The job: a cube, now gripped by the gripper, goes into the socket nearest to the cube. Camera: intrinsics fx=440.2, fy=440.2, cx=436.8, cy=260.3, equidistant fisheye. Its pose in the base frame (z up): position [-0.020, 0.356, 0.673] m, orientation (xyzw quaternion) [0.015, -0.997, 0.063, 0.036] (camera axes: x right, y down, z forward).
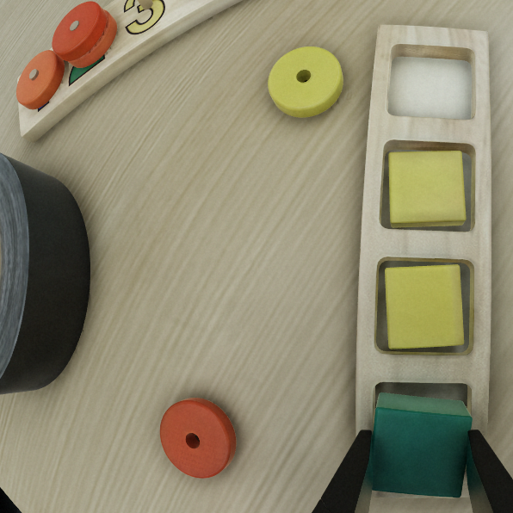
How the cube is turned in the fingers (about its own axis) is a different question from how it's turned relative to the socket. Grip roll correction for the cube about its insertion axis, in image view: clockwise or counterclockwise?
counterclockwise
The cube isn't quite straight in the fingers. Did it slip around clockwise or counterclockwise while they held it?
It slipped around clockwise, 6 degrees.
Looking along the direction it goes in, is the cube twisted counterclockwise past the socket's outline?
No.
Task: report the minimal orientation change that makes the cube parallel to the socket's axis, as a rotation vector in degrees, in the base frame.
[3, 0, 0]
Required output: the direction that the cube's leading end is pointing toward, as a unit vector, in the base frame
[0.01, -0.05, -1.00]
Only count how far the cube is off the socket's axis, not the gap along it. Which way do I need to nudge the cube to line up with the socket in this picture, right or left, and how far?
Right, 2 mm
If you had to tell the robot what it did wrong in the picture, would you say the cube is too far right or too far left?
I'd say it's too far left.
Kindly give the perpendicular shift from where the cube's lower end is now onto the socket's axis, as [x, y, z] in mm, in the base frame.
[-2.1, -1.1, 0.0]
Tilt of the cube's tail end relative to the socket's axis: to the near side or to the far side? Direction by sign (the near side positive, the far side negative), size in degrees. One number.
-3
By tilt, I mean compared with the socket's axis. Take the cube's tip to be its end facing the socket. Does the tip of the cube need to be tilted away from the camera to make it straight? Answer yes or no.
yes
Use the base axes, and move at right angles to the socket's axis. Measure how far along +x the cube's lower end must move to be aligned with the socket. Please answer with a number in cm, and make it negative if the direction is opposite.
-0.2
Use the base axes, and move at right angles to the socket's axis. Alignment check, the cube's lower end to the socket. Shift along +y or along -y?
-y
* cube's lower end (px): [416, 434]
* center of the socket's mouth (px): [421, 429]
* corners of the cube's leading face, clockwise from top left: [379, 391], [463, 400], [453, 473], [371, 465]
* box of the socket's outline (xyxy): [372, 381, 472, 473]
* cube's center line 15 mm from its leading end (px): [418, 446]
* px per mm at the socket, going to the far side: 2.3
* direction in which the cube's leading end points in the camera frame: [-0.08, 0.07, 0.99]
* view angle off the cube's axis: 18 deg
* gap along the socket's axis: 0.3 cm
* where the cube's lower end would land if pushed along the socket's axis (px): [416, 432]
